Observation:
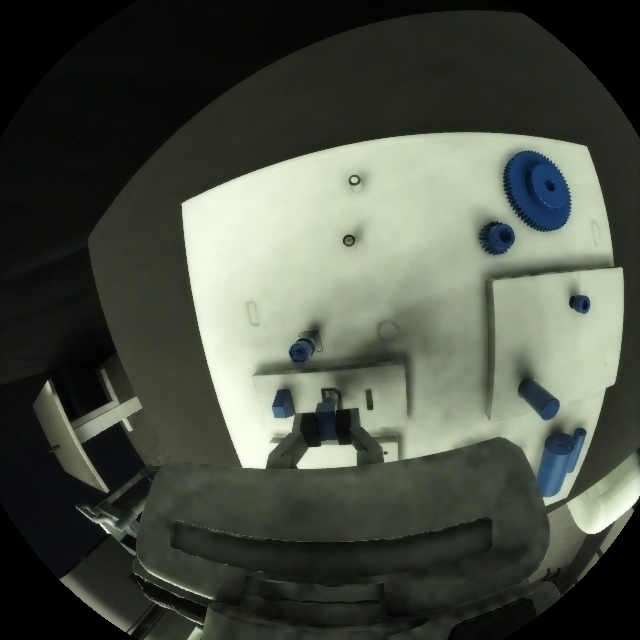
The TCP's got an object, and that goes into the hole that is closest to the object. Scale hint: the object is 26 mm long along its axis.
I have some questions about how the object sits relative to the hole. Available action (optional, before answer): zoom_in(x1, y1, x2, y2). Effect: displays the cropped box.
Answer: zoom_in(280, 350, 380, 450)
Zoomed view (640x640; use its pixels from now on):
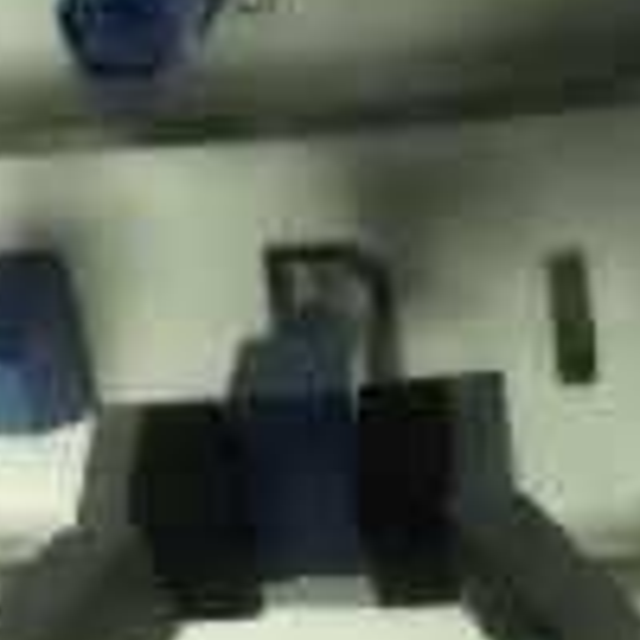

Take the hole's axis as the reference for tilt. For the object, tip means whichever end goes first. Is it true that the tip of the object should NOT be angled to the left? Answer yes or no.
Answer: yes

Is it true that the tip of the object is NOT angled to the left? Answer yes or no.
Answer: no

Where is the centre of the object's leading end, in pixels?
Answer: (323, 374)

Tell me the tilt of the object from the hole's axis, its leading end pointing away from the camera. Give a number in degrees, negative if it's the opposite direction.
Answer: 5.0

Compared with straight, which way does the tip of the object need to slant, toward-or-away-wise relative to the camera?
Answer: Toward the camera

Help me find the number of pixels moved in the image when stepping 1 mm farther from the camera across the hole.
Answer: 7.4

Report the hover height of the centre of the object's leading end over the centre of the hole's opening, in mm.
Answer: 10.6 mm

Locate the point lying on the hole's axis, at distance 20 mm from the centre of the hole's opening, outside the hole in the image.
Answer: (300, 417)

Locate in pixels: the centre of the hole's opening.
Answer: (336, 330)

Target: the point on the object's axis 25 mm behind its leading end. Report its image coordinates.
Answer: (303, 490)

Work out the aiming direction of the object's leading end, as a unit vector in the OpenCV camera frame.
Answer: [0.12, -0.13, 0.99]

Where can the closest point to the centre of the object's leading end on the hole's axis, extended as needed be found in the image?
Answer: (318, 374)

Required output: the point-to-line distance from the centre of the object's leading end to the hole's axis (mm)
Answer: 0.6 mm
